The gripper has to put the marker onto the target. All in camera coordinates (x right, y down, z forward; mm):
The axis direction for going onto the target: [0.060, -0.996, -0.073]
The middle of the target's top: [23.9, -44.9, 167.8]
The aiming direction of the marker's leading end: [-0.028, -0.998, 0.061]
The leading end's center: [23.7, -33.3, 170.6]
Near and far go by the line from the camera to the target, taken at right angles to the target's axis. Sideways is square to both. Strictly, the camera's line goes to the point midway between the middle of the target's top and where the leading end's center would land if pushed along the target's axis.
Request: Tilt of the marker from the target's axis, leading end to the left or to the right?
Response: left
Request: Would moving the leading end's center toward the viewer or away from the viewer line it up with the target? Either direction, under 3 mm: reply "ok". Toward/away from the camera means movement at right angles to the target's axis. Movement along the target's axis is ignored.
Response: ok
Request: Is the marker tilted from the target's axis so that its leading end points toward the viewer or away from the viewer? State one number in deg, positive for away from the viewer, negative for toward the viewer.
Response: 7
